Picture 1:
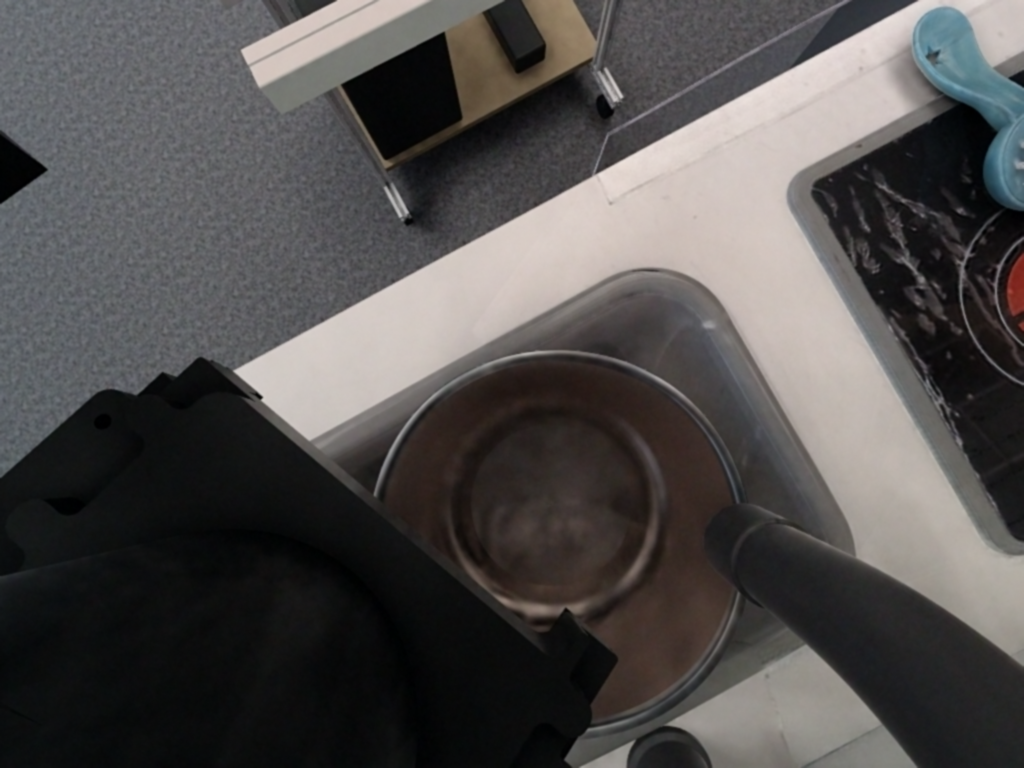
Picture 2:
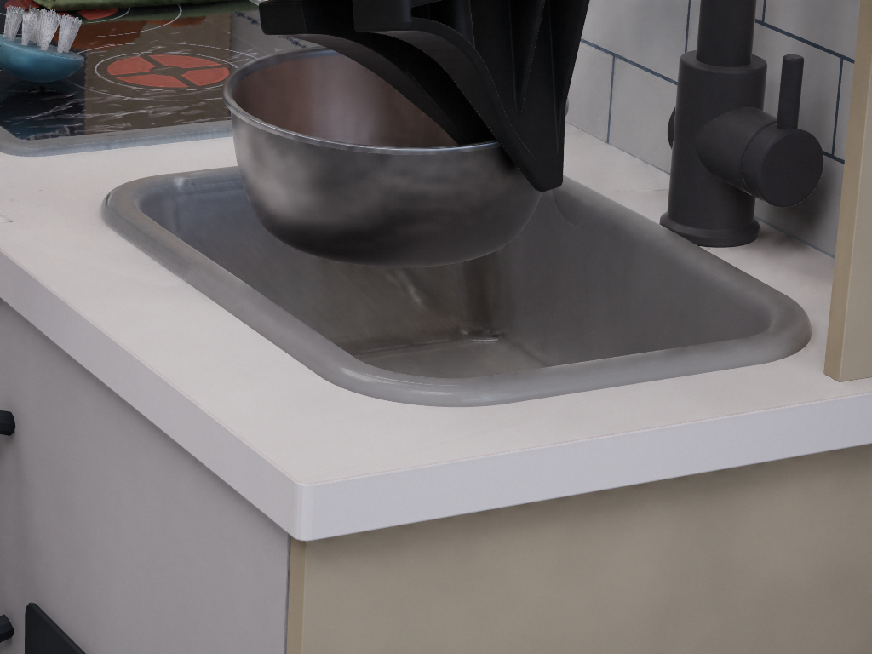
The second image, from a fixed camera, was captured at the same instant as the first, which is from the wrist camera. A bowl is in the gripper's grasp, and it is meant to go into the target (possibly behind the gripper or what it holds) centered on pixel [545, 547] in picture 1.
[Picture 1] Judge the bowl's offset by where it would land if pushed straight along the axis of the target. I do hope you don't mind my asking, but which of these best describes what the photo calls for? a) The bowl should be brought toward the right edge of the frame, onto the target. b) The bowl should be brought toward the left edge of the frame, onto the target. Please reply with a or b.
b
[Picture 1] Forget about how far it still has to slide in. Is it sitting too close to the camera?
Yes
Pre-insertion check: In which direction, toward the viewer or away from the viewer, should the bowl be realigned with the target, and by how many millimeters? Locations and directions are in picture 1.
Away from the viewer, 19.9 mm
